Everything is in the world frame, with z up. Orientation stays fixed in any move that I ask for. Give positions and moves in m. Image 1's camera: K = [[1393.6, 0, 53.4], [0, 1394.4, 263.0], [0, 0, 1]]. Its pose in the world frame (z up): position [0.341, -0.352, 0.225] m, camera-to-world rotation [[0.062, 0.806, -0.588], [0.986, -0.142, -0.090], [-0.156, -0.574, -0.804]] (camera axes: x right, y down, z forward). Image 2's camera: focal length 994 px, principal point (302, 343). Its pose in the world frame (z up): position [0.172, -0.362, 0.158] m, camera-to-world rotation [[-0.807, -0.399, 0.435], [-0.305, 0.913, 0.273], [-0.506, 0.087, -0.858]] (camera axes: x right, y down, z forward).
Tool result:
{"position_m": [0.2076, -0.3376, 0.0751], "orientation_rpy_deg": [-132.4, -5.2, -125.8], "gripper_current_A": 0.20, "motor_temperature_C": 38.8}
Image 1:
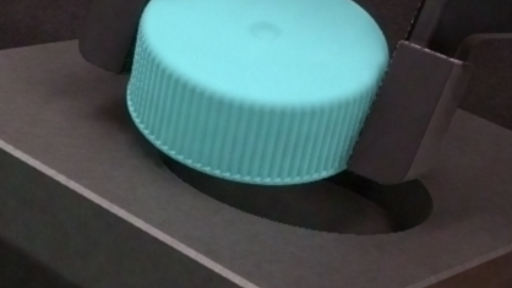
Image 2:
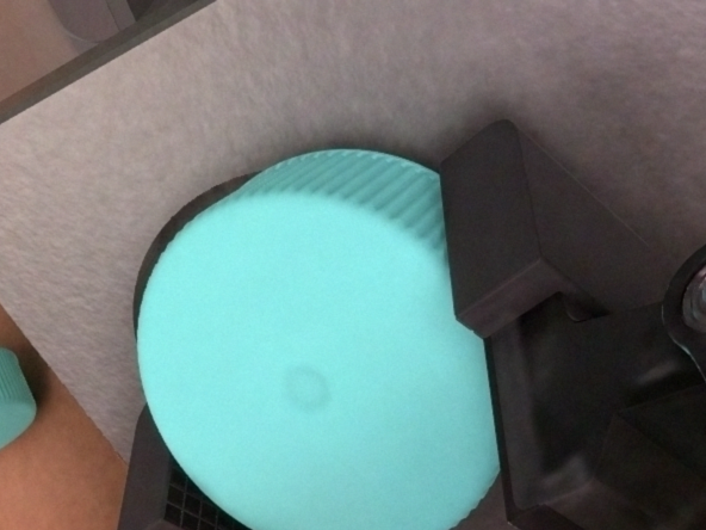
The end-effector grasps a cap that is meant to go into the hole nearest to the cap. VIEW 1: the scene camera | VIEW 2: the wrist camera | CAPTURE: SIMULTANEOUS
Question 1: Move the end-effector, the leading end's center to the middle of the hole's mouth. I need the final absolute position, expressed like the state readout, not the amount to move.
[0.2145, -0.3328, 0.0684]
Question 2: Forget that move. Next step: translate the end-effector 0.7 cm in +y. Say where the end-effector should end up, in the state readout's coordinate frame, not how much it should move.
[0.2076, -0.3306, 0.0751]
